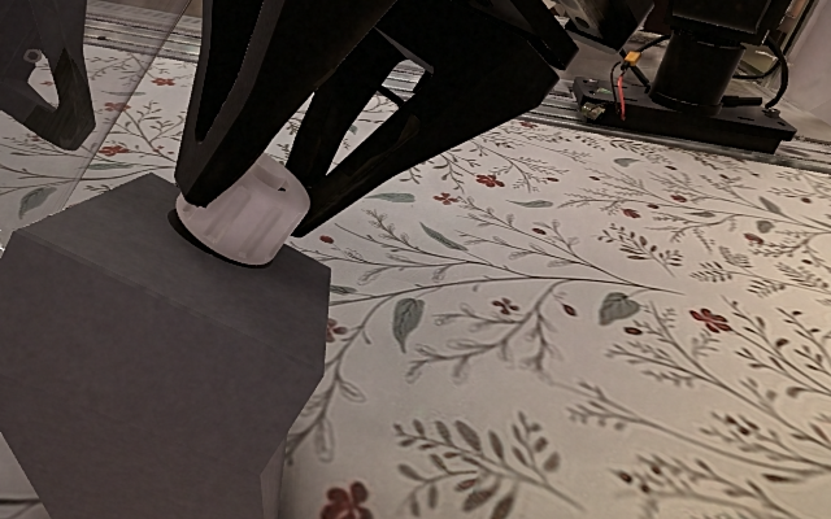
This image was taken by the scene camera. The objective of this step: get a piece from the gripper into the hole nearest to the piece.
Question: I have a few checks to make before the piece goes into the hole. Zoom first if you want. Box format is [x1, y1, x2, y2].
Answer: [110, 150, 300, 340]
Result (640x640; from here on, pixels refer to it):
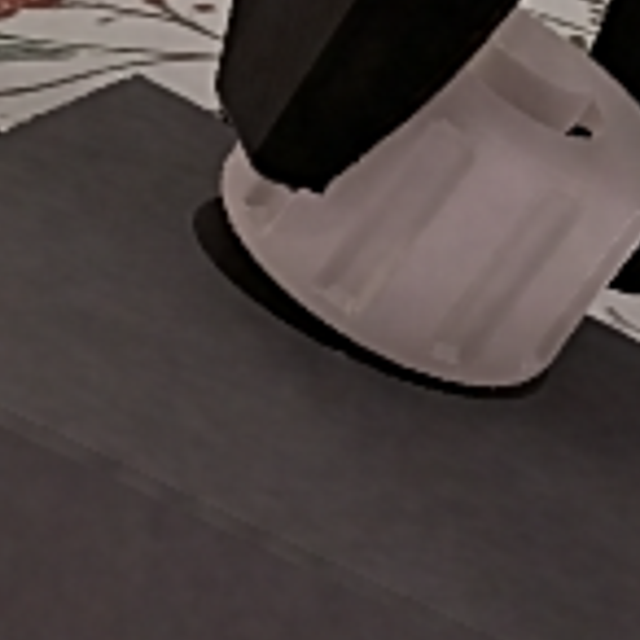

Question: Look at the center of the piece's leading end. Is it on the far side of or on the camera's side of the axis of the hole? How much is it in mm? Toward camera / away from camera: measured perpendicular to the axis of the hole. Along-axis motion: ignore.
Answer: 0 mm

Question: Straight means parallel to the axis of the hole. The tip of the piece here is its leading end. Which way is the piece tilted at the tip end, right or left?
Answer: Left

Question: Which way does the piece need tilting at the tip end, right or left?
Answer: Right

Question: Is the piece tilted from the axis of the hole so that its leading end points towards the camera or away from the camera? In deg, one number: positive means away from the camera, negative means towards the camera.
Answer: 8.6

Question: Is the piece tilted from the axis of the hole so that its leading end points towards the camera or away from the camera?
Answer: Away
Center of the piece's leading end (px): x=397, y=260
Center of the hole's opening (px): x=379, y=295
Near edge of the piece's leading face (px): x=349, y=338
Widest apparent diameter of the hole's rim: 389 px
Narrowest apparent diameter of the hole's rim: 128 px
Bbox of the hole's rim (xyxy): [193, 195, 546, 400]
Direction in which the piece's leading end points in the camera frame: [-0.64, 0.71, 0.30]
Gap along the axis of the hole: 3 mm
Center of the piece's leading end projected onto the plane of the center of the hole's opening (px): x=378, y=294
